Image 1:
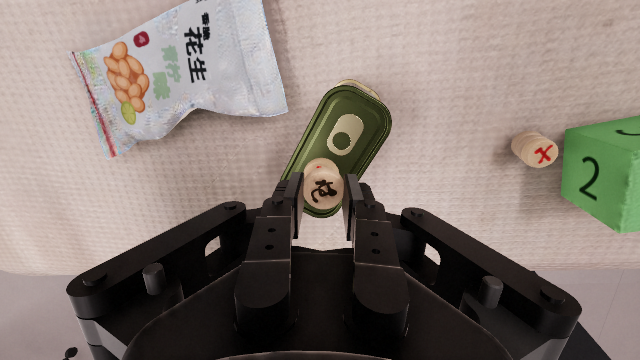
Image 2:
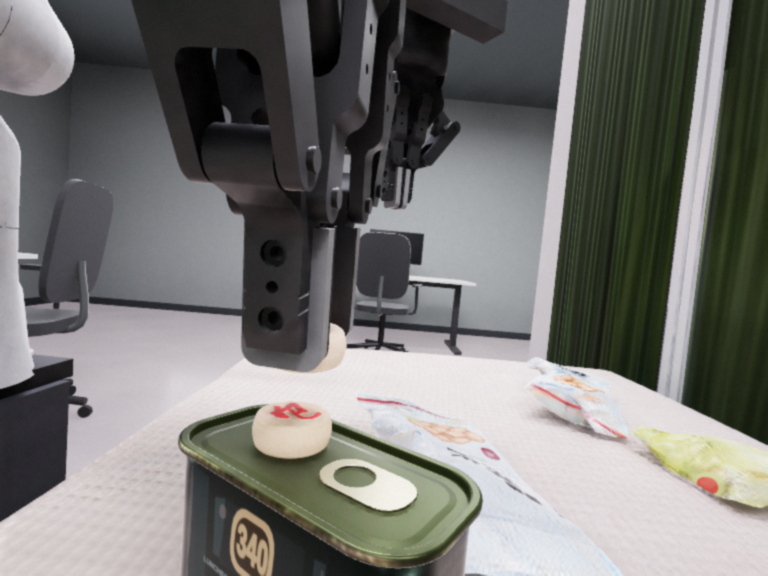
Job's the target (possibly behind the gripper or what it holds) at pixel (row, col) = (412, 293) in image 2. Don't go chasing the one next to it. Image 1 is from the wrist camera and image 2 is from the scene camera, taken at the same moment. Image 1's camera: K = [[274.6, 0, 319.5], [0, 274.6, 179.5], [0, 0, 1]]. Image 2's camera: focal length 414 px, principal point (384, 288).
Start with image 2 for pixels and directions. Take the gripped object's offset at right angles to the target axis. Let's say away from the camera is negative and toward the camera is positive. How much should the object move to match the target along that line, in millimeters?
-5.0 mm
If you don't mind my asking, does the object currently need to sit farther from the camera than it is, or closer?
farther
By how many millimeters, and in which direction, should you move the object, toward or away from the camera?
5.0 mm away from the camera
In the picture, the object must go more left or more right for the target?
More left
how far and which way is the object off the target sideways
1.9 mm right
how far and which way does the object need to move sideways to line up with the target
1.9 mm left
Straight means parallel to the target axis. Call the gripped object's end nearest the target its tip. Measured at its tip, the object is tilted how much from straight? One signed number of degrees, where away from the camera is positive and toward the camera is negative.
+6°
